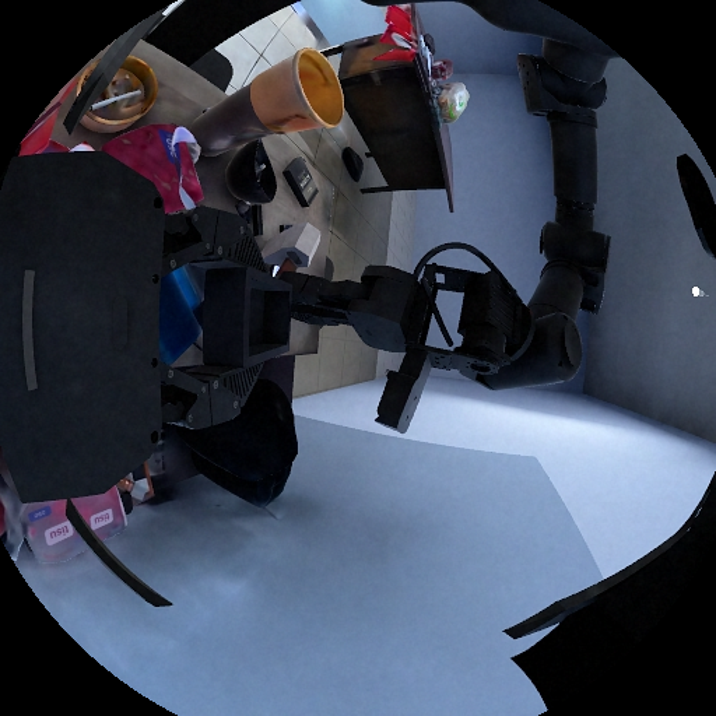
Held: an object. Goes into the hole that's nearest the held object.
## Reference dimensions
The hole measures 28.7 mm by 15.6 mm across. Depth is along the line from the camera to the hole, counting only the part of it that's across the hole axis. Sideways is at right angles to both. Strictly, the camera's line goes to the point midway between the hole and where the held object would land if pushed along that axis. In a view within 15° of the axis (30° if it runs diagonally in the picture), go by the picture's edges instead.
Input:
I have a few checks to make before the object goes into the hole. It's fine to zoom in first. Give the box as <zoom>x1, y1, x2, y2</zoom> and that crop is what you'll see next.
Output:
<zoom>210, 180, 350, 320</zoom>
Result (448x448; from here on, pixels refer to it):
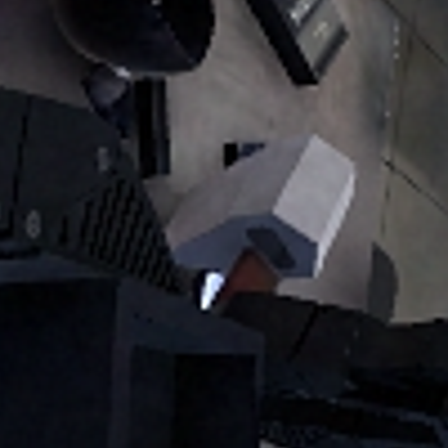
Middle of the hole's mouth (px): (271, 248)
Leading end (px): (264, 261)
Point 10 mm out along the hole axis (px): (262, 265)
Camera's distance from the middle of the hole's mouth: 39.4 cm
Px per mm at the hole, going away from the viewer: 1.3
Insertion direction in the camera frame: [0.24, -0.91, 0.34]
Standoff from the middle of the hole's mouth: 7.7 mm
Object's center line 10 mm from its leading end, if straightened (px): (255, 279)
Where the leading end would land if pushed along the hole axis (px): (270, 248)
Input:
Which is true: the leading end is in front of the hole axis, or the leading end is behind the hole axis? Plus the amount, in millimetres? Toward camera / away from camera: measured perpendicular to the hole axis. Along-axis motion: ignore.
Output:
Hard to tell from this view: probably between 11.0 mm in front and 3.0 mm behind. I'd look again from closer, or from another side.
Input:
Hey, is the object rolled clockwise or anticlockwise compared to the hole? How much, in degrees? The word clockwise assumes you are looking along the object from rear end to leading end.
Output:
Unclear from this view: somewhere between 17 deg clockwise and 17 deg anticlockwise. A closer look or another angle would help.
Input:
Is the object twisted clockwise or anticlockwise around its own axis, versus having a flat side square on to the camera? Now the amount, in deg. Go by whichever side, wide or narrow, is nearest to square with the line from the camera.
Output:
Hard to tell from this view: somewhere between 62 deg clockwise and 28 deg clockwise. A closer look or another angle would help.
